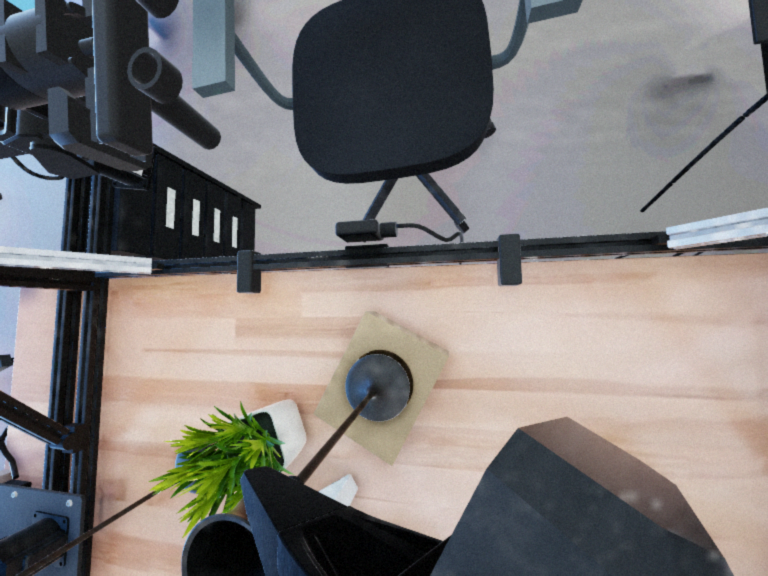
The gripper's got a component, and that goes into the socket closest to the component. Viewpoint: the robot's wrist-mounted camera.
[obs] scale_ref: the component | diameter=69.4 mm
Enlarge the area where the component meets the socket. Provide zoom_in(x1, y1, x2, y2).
zoom_in(290, 250, 520, 480)
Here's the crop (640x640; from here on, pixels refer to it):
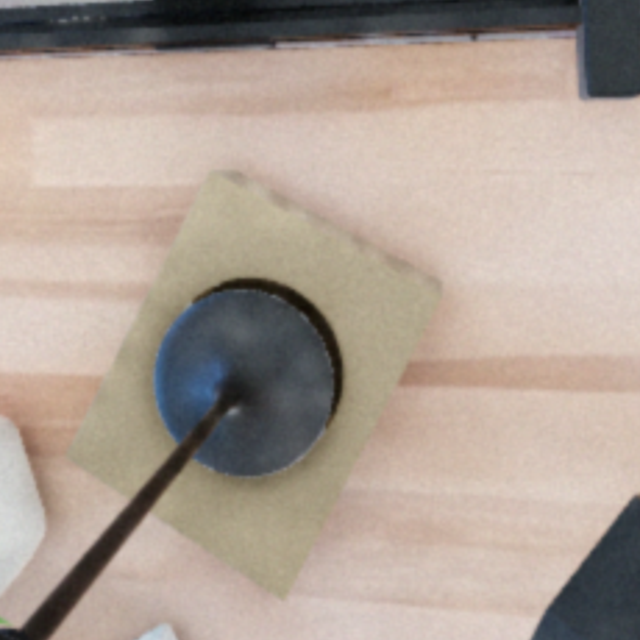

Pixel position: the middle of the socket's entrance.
(252, 370)

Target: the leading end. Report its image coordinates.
(243, 380)

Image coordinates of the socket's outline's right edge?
(343, 374)

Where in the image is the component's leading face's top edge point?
(243, 289)

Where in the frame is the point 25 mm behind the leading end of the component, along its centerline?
(228, 398)

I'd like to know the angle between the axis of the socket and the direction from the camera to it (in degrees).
18

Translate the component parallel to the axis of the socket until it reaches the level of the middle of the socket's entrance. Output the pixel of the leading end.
(244, 379)

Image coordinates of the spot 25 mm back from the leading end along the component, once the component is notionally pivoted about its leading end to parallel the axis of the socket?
(227, 397)

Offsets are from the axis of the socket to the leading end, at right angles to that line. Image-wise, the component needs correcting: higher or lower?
Higher

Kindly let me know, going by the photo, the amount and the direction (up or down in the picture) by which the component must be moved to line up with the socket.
Up, 3.7 mm

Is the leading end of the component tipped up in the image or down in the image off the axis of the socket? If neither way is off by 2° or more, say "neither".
neither
